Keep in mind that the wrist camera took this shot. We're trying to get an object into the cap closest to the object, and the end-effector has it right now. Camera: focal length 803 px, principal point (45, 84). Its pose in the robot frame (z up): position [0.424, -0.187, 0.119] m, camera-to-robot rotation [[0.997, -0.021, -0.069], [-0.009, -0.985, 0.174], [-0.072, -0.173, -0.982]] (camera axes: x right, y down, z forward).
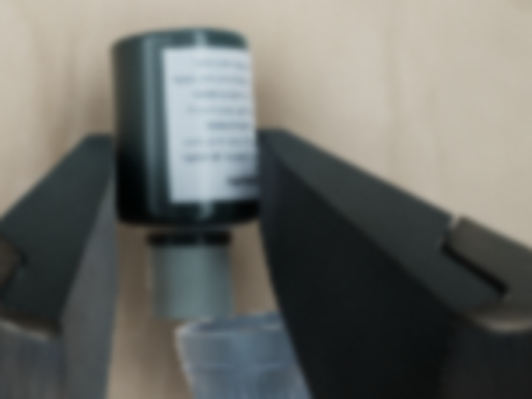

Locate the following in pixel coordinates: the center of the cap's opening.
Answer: (240, 322)
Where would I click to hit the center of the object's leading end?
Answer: (191, 313)
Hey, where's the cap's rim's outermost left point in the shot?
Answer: (184, 329)
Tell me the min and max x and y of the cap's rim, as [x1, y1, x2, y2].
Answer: [185, 312, 297, 333]
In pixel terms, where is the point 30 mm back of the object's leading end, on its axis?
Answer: (179, 83)
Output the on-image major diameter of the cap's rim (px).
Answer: 113 px
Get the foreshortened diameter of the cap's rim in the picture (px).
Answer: 16 px
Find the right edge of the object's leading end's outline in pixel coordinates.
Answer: (234, 313)
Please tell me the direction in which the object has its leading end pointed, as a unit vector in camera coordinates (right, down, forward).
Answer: [0.03, 0.99, -0.13]
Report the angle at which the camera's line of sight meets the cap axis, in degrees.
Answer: 82 degrees
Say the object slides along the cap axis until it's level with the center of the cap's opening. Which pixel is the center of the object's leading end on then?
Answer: (194, 330)
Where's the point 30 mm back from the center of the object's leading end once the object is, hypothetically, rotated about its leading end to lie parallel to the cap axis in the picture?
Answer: (153, 87)
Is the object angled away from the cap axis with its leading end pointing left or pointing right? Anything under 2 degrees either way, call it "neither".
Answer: left
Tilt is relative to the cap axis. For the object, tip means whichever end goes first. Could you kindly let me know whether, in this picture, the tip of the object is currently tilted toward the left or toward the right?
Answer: The tip is tilted toward the left.
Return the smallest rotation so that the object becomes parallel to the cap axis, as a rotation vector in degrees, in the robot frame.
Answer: [-3, 0, 7]
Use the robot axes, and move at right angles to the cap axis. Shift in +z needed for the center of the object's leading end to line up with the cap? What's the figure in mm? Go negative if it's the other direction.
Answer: -0.9
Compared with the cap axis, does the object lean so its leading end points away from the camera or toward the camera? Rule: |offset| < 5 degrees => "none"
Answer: none
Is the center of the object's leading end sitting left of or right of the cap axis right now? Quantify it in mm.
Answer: left, 6.0 mm
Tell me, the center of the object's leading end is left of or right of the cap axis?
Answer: left
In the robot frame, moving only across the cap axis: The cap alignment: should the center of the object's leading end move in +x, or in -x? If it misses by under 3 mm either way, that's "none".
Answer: +x
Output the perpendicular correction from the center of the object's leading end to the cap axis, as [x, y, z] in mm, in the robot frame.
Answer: [6.0, 0.8, -0.9]
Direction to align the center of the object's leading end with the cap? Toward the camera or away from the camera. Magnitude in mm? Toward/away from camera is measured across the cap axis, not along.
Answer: Hard to tell from this view: somewhere between 5.0 mm toward and 9.0 mm away. I'd look again from closer, or from another side.
